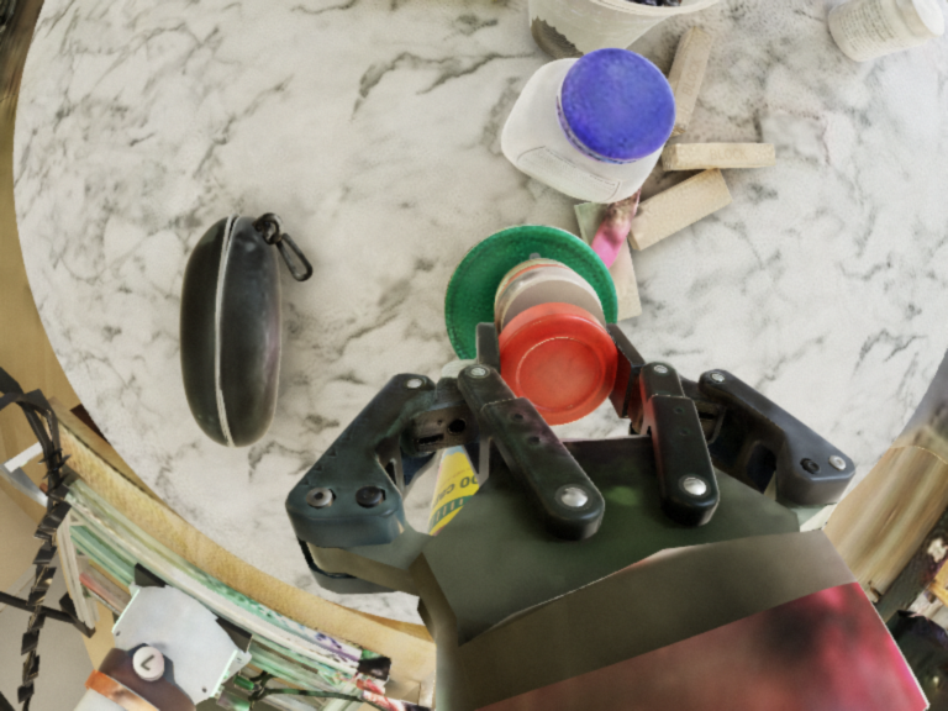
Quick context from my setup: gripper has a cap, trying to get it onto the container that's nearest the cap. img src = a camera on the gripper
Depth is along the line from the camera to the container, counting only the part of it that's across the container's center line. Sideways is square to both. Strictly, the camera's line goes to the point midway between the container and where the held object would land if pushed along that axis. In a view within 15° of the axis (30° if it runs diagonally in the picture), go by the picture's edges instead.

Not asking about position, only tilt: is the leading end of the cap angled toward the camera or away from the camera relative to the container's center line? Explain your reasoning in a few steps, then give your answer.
Leading end at (552, 357)
10 mm back along its center line: (557, 370)
If it were straight, that would be at (555, 366)
The difference has a component of 4.2 px away from the camera
At about 2.66 px/mm, that's 4.2 / 2.66 = 1.6 mm
Its back end leans asin(1.6 / 10) = 9° that way, so its leading end points toward the camera
Answer: Toward

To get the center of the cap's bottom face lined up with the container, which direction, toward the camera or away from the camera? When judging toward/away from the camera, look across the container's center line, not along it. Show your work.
Leading end at (552, 357), container at (554, 332)
Gap along the axis ≈ 4.1 mm
Pushed straight on, it lands at (550, 354)
Its miss has a component of 18.4 px away from the camera
Scale that way ≈ 2.53 px/mm
Offset = 18.4 / 2.53 = 7.3 mm
Answer: Toward

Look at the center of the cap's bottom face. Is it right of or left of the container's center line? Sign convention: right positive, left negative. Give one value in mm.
-4.9

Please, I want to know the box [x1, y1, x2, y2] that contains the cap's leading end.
[493, 302, 608, 407]

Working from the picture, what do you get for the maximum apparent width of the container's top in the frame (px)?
105

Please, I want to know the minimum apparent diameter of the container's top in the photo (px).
100

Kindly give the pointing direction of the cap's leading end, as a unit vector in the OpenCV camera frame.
[-0.01, -0.45, 0.89]

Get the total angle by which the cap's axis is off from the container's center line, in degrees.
9
